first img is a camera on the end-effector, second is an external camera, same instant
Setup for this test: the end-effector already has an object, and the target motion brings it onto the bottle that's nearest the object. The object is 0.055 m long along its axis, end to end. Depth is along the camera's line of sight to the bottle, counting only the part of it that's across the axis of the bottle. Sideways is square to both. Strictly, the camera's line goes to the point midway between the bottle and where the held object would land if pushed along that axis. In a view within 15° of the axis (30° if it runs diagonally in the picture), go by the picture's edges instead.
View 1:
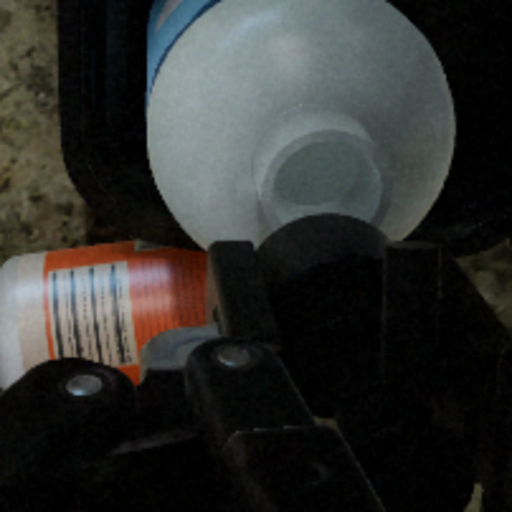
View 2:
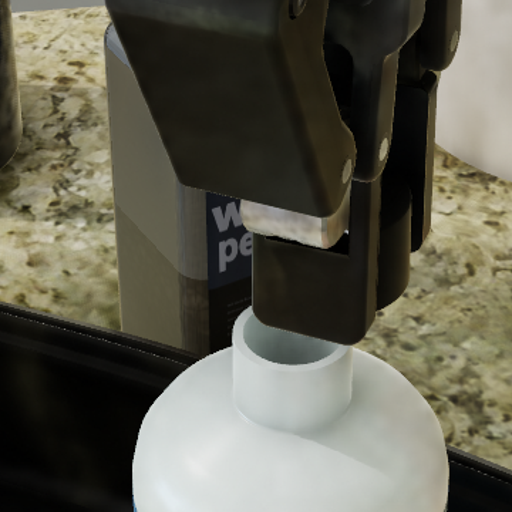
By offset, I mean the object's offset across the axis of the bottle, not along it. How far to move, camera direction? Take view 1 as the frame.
7.9 mm toward the camera.
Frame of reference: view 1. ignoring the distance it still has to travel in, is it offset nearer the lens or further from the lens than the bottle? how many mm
further from the lens, 7.9 mm
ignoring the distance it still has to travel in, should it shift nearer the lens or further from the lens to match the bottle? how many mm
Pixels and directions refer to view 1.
nearer the lens, 7.9 mm
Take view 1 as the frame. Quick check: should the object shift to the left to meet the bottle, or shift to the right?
It should shift to the right.
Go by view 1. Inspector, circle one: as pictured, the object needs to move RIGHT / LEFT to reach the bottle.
Right
